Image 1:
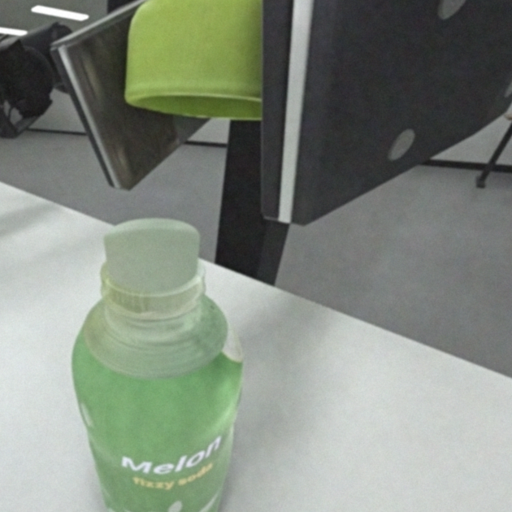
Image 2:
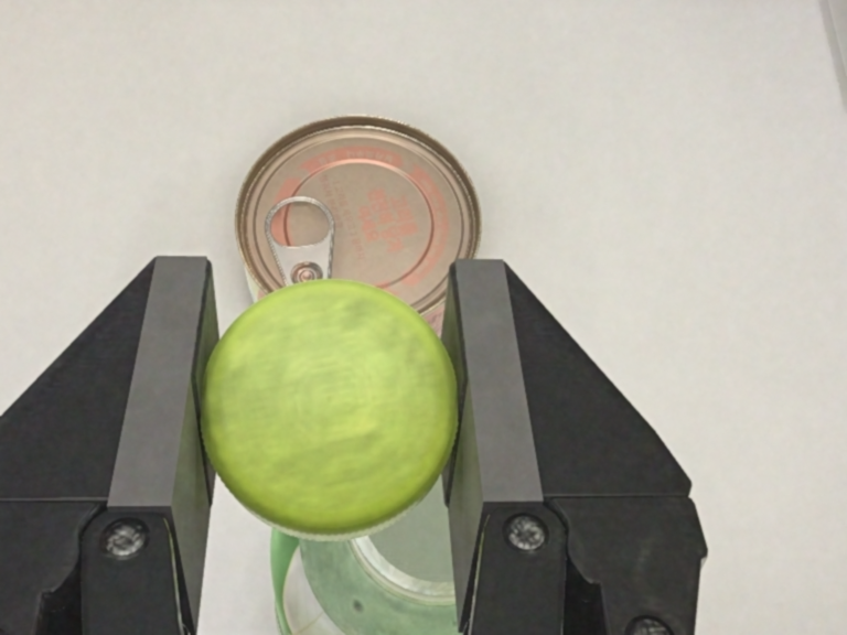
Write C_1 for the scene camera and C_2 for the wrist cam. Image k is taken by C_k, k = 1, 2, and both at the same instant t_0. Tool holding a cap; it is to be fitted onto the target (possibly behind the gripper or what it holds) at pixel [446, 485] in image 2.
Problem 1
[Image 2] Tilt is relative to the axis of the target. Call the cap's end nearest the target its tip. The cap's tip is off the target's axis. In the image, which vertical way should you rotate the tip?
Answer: Down
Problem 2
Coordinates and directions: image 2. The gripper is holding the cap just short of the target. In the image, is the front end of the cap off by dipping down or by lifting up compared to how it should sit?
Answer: up
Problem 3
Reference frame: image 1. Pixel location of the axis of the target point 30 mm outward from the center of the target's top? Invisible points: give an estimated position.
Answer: (148, 105)
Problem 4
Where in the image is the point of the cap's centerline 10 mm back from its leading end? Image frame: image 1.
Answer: (223, 37)
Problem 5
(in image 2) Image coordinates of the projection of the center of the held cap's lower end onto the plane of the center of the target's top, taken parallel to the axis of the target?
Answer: (335, 476)
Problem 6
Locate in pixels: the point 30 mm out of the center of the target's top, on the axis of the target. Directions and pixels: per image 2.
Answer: (466, 424)
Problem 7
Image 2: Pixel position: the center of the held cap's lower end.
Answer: (331, 415)
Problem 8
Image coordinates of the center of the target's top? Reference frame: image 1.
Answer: (151, 234)
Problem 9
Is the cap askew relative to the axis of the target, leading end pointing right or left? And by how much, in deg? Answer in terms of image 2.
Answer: 0 degrees
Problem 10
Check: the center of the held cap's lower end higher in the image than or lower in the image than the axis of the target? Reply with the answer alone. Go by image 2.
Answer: higher
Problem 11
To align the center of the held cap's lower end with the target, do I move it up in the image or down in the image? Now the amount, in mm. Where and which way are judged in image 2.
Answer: 1.1 mm down
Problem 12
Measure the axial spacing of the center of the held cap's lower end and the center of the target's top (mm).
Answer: 29.2
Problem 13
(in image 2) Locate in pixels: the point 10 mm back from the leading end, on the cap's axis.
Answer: (330, 402)
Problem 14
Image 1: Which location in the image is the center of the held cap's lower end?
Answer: (211, 109)
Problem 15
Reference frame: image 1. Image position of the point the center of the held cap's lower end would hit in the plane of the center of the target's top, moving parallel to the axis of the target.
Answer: (200, 255)
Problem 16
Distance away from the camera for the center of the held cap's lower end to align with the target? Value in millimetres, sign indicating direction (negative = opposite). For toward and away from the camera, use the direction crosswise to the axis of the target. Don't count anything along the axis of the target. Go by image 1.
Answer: 11.6
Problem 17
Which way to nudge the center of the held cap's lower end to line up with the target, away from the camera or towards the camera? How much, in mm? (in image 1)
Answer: 11.6 mm away
